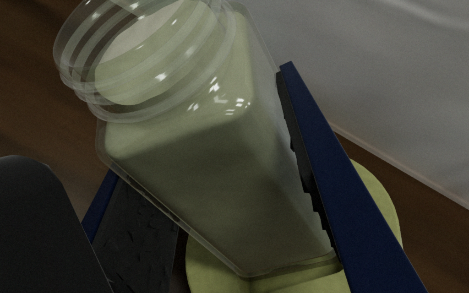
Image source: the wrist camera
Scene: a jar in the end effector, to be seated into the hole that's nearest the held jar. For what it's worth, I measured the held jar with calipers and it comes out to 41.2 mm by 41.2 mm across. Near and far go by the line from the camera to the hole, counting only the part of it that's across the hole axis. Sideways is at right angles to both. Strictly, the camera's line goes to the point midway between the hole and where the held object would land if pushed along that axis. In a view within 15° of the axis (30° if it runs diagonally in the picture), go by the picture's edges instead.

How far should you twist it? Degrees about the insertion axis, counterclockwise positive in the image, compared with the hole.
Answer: +5
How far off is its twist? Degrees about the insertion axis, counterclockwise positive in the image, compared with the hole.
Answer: -5
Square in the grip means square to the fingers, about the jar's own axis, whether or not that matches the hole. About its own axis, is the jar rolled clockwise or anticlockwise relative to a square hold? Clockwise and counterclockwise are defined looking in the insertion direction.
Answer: clockwise
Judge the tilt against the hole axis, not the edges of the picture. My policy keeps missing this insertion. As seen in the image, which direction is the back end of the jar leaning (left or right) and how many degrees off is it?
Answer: Left, 4 degrees
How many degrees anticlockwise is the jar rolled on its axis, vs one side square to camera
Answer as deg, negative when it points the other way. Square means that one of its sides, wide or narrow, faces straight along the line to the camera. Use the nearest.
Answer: -26
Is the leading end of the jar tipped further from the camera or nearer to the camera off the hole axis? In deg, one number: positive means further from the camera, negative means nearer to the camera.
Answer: 2
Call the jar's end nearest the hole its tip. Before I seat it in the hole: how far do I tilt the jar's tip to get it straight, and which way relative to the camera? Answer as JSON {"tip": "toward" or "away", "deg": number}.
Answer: {"tip": "toward", "deg": 2}
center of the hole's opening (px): x=283, y=233
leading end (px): x=283, y=220
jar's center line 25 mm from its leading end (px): x=258, y=187
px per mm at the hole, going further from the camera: 2.3
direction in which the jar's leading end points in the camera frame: [0.41, 0.56, 0.72]
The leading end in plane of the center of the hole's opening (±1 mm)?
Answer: no
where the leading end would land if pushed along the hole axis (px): x=287, y=228
